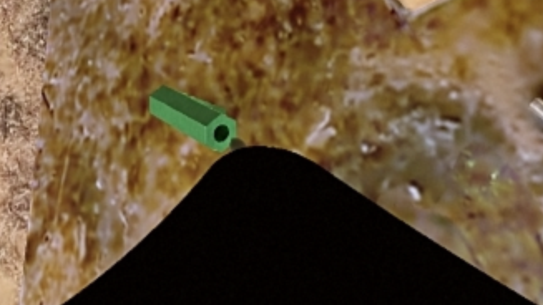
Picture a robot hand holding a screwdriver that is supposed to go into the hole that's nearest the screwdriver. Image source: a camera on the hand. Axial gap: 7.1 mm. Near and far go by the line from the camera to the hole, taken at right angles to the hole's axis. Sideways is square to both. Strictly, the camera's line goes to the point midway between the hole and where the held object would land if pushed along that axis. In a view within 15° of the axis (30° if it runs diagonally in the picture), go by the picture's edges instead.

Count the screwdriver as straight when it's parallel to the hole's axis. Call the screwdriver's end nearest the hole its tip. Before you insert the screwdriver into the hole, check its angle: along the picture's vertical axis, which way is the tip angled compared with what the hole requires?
Up
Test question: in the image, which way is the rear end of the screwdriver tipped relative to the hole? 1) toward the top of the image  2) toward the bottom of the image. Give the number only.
2
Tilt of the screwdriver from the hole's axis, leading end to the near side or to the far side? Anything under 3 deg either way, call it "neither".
Far side
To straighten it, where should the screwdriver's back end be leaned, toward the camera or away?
It should be leaned away from the camera.
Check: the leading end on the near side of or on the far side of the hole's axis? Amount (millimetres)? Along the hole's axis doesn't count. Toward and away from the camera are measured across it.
0.0 mm
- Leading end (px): (232, 139)
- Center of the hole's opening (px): (221, 133)
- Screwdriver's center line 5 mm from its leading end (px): (235, 143)
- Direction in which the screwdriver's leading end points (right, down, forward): [-0.11, -0.10, 0.99]
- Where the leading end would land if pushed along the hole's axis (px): (221, 133)
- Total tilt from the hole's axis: 21 deg
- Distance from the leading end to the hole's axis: 0.1 mm
